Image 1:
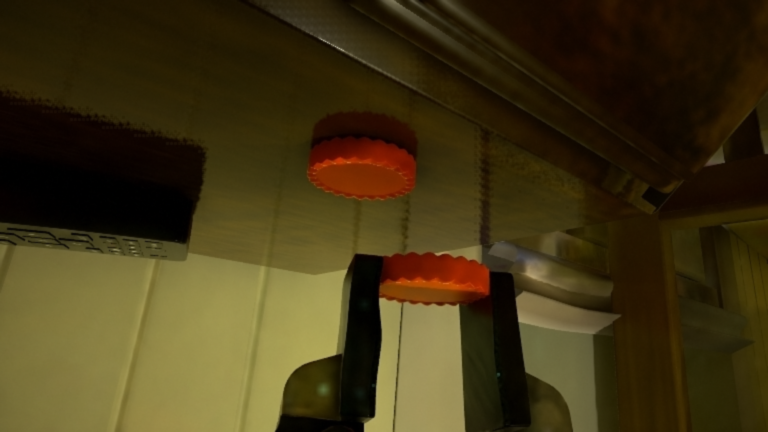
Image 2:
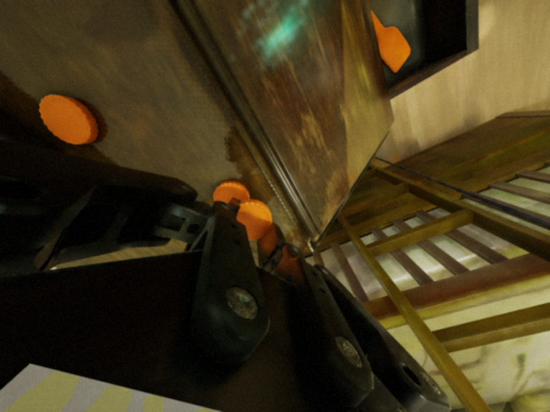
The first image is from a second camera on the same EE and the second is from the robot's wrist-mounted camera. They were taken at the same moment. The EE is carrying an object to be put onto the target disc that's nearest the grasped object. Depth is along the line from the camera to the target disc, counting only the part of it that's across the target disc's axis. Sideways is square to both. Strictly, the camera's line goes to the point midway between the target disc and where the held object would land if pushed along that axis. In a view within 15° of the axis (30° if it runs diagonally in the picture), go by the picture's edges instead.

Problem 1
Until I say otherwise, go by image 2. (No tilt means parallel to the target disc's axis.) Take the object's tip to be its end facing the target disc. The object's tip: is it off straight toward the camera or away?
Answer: Away, by 5°.
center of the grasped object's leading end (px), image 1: (428, 269)
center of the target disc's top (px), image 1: (361, 182)
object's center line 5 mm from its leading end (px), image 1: (427, 287)
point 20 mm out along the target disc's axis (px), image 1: (354, 248)
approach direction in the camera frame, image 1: [0.08, -0.95, 0.29]
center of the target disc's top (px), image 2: (231, 199)
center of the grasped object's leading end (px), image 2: (251, 218)
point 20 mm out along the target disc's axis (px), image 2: (225, 209)
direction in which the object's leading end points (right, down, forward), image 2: [-0.06, -0.37, 0.93]
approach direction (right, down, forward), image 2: [-0.03, -0.44, 0.90]
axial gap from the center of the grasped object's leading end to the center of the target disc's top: 25.0 mm
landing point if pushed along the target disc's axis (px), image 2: (254, 204)
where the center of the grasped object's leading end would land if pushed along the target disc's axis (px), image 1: (432, 182)
